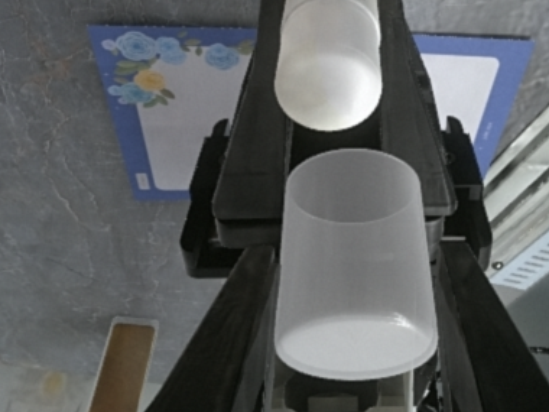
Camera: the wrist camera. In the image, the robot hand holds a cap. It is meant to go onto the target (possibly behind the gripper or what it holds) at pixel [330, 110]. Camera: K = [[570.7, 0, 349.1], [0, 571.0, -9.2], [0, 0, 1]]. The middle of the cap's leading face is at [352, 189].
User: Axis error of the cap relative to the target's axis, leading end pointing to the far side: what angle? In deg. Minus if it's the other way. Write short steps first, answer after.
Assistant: Leading end at [352, 189]
20 mm back along its center line: [355, 298]
If it were straight, that would be at [355, 298]
The difference has a component of 0.4 px to the far side
At about 2.8 px/mm, that's 0.4 / 2.8 = 0.1 mm
Its rear end leans asin(0.1 / 20) = 0° that way
=> 0
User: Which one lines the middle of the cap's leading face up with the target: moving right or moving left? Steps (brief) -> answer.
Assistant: Leading end at [352, 189], target at [330, 110]
Gap along the axis ≈ 18.0 mm
Pushed straight on, it lands at [351, 114]
Its miss has a component of 20.4 px right
Scale that way ≈ 4.66 px/mm
Offset = 20.4 / 4.66 = 4.4 mm
=> Left
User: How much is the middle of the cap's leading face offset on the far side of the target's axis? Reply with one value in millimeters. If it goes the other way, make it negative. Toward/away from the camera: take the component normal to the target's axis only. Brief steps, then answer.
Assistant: Leading end at [352, 189], target at [330, 110]
Gap along the axis ≈ 18.0 mm
Pushed straight on, it lands at [351, 114]
Its miss has a component of 5.0 px to the far side
Scale that way ≈ 3.06 px/mm
Offset = 5.0 / 3.06 = 1.6 mm
=> 1.6
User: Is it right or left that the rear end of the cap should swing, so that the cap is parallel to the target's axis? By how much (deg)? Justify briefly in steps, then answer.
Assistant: Leading end at [352, 189]
20 mm back along its center line: [355, 298]
If it were straight, that would be at [355, 298]
The difference has a component of 0.4 px left
At about 6.13 px/mm, that's 0.4 / 6.13 = 0.1 mm
Its rear end leans asin(0.1 / 20) = 0° that way
=> 0 deg
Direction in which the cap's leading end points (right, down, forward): [-0.01, -0.62, 0.78]
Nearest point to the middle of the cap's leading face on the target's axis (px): [329, 184]
